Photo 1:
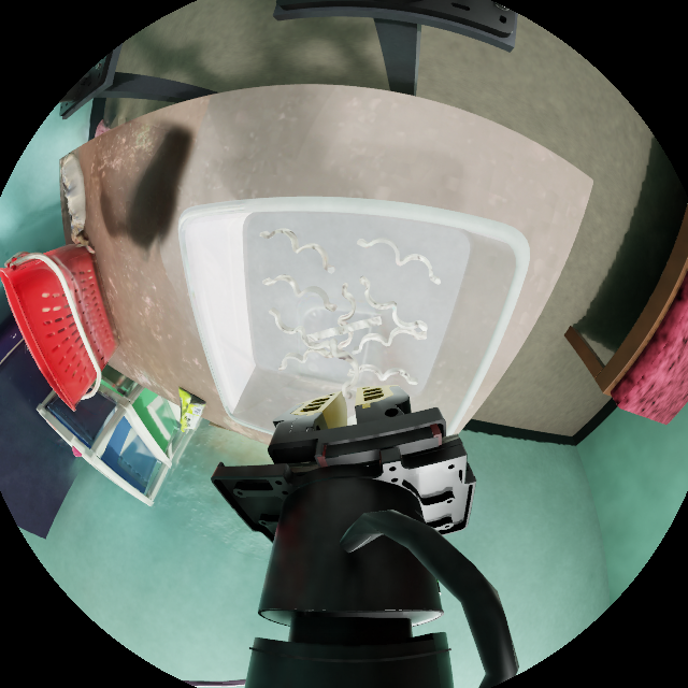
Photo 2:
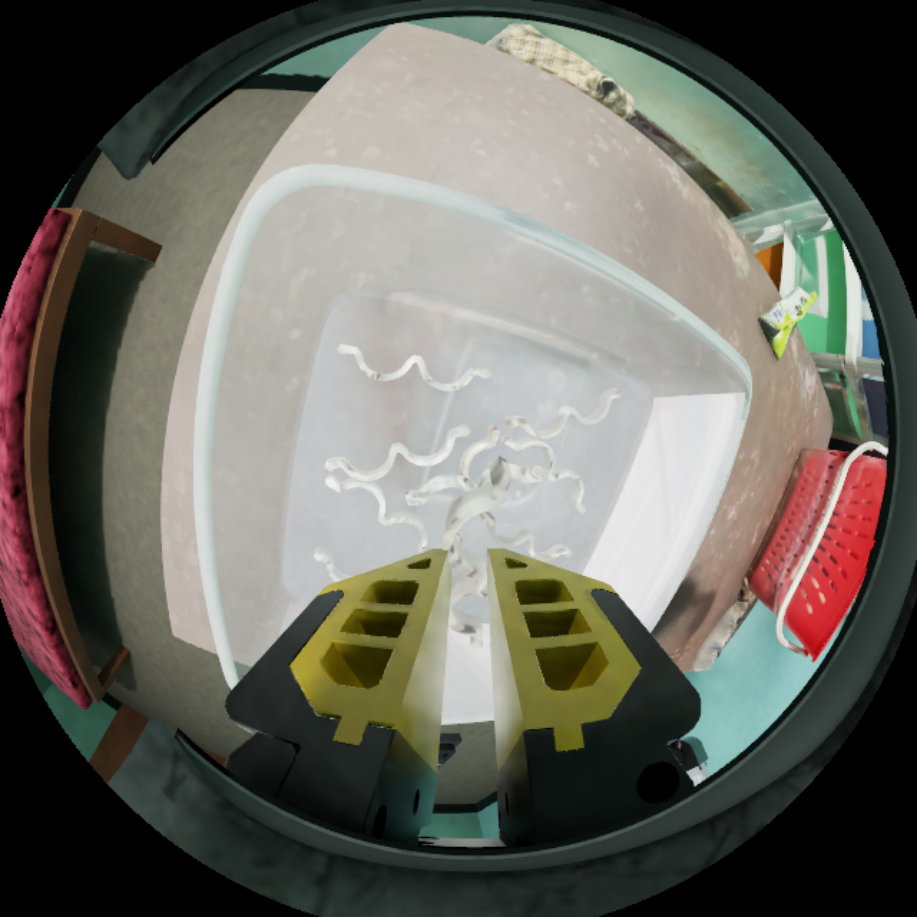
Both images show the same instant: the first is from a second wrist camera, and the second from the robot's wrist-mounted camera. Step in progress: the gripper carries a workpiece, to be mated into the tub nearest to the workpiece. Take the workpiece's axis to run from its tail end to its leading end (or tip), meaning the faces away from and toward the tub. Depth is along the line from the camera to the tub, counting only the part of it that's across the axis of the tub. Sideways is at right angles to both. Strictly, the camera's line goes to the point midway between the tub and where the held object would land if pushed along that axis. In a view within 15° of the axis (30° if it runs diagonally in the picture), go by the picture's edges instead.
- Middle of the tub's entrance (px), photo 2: (520, 566)
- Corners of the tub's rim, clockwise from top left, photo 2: (269, 177), (753, 377), (605, 693), (244, 697)
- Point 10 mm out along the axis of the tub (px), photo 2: (531, 581)
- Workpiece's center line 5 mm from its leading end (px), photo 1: (350, 390)
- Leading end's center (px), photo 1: (350, 386)
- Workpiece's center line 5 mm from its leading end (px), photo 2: (468, 576)
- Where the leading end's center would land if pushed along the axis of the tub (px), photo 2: (461, 549)
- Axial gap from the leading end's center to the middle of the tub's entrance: 9.3 mm

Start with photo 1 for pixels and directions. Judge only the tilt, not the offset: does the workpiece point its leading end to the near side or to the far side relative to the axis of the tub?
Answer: Far side

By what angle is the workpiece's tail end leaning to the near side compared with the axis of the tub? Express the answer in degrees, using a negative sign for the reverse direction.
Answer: 14
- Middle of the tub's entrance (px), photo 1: (321, 367)
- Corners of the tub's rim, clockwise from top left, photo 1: (176, 219), (521, 243), (429, 464), (231, 420)
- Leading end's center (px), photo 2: (467, 564)
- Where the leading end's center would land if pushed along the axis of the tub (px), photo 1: (353, 378)
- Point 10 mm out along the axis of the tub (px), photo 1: (316, 375)

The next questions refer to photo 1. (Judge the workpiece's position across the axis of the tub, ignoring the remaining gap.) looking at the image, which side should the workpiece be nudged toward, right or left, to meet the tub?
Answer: left

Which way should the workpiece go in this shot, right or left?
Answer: It should go left.

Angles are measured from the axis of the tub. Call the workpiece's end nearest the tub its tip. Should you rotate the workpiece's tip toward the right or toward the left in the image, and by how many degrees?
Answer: Toward the right, 7°

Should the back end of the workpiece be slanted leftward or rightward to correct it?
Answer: It should be slanted leftward.
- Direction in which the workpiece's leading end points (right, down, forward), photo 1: [0.04, -0.39, 0.92]

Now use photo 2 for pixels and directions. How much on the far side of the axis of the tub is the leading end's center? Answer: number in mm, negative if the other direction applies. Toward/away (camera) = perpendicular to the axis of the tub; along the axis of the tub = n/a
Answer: -19.9

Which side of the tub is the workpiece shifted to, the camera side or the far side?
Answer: The camera side, 19.9 mm.
